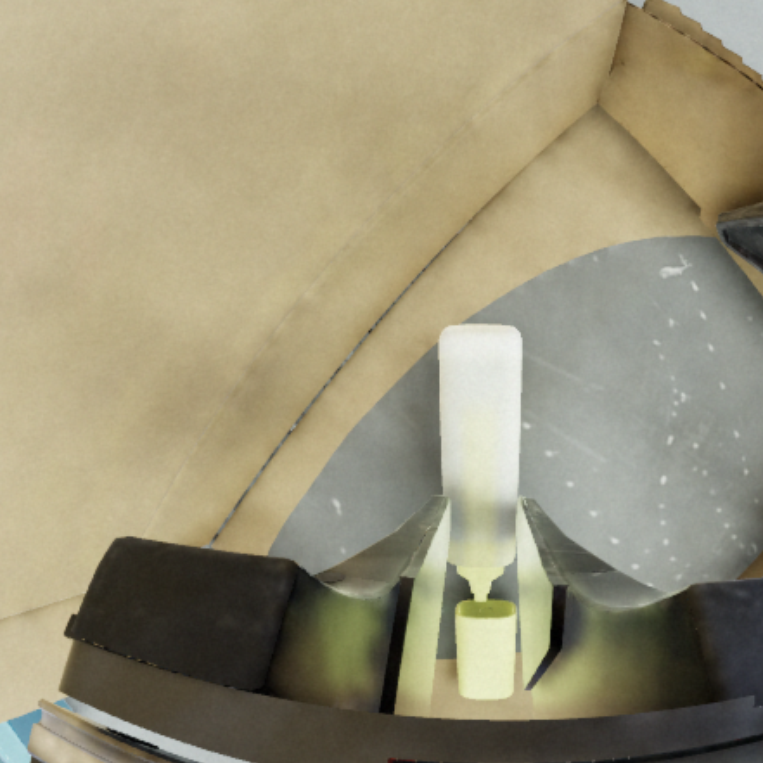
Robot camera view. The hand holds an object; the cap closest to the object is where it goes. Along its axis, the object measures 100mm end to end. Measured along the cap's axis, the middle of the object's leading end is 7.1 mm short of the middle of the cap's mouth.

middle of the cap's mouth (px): (486, 608)
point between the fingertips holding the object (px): (481, 493)
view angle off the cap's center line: 61°
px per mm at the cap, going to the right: 2.6
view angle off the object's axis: 46°
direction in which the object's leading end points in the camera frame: [0.00, 0.92, 0.40]
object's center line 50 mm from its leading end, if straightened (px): (479, 470)
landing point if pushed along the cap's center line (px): (480, 616)
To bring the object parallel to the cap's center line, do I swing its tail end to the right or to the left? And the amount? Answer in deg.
0°
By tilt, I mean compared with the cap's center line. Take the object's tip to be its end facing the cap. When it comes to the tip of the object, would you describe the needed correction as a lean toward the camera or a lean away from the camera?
Toward
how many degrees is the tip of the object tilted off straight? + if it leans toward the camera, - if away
-16°
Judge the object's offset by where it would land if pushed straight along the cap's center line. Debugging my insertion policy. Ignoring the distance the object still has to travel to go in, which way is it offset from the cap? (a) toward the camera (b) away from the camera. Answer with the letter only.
a
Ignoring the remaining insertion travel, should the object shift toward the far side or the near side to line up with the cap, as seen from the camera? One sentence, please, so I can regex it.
It should shift toward the far side.
